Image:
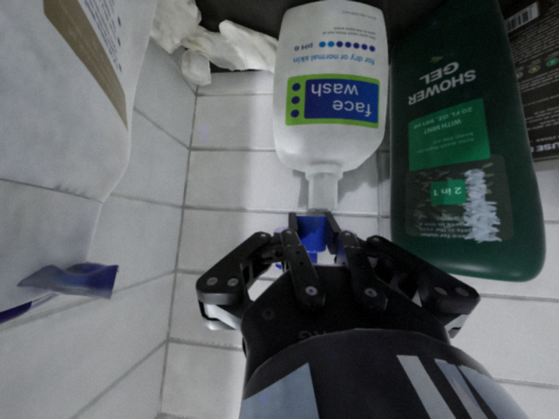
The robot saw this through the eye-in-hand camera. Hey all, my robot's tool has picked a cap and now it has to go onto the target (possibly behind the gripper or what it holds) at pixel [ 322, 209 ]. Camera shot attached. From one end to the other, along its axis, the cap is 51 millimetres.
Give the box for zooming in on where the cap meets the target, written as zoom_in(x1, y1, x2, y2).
zoom_in(270, 170, 370, 270)
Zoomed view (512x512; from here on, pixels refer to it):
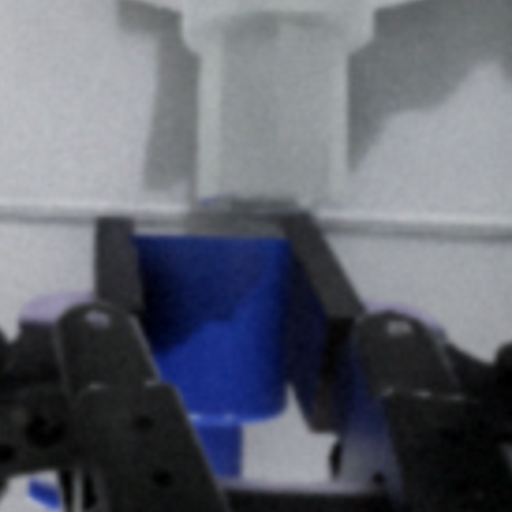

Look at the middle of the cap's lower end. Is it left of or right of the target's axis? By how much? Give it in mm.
Left, 10.7 mm

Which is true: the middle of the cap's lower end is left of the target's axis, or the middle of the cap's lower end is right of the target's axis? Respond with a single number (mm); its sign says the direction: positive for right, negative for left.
-10.7

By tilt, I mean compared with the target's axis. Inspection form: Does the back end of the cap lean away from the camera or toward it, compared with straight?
The back end leans 5° away from the camera.

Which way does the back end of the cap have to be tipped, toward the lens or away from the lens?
Toward the lens

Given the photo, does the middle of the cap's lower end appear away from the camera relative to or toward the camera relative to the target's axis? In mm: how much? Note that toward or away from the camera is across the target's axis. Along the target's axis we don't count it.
Can't tell exactly from this view: somewhere between 6.0 mm toward and 15.0 mm away. I'd look again from closer, or from another side.

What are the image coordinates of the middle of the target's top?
[270, 203]

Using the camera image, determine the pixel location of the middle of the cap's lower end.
[207, 236]

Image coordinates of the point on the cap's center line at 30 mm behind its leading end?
[204, 403]

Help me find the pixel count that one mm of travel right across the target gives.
6.0

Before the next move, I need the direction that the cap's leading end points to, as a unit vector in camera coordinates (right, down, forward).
[0.03, -1.00, 0.04]

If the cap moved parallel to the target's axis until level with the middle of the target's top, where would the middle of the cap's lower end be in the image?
[208, 207]
